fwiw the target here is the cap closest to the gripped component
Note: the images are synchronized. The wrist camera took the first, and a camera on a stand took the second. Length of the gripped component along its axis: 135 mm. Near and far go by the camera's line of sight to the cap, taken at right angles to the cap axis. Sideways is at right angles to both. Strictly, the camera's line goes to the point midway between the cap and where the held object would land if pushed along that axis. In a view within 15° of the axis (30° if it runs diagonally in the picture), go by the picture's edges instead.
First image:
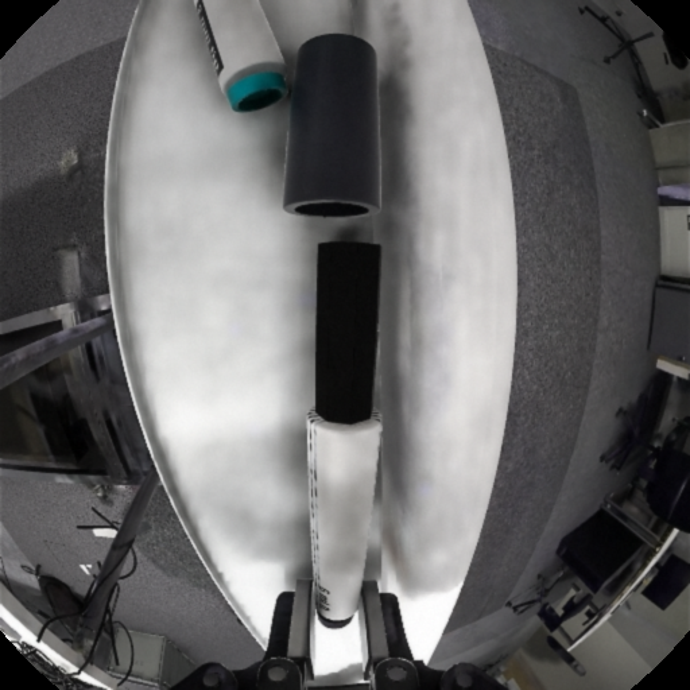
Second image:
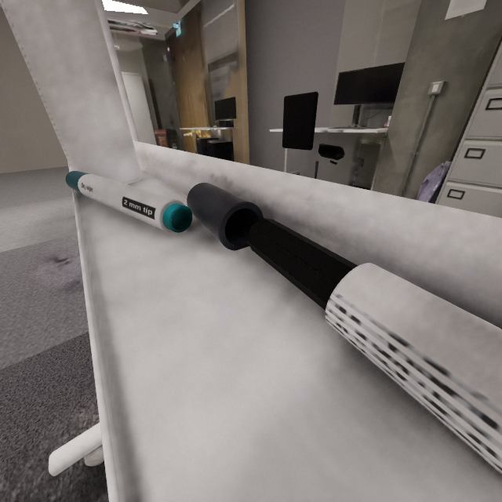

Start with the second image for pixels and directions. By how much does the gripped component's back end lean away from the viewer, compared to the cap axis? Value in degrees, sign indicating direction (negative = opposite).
-1
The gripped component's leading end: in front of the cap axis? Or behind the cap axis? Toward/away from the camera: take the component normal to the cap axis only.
behind
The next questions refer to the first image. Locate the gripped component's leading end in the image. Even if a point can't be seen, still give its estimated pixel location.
[350, 244]
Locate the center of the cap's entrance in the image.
[331, 208]
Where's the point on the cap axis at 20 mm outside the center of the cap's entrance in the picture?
[330, 304]
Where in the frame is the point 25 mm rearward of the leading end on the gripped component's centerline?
[346, 359]
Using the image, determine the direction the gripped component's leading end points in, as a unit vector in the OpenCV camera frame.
[0.03, -0.97, -0.23]
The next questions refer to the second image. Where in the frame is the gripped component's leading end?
[262, 235]
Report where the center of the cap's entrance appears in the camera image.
[242, 227]
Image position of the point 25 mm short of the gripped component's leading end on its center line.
[310, 267]
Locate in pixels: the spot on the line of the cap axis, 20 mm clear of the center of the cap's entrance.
[273, 249]
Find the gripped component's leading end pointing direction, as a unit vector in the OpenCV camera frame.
[-0.51, -0.43, 0.74]
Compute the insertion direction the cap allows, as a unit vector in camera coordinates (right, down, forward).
[-0.53, -0.43, 0.73]
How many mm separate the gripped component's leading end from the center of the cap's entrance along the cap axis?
7.4 mm
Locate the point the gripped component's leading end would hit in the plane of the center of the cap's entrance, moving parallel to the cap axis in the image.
[252, 228]
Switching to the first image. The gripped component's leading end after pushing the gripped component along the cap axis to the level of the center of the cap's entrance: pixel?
[351, 211]
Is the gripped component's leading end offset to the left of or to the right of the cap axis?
right
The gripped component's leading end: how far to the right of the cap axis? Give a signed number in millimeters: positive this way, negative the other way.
+4.0
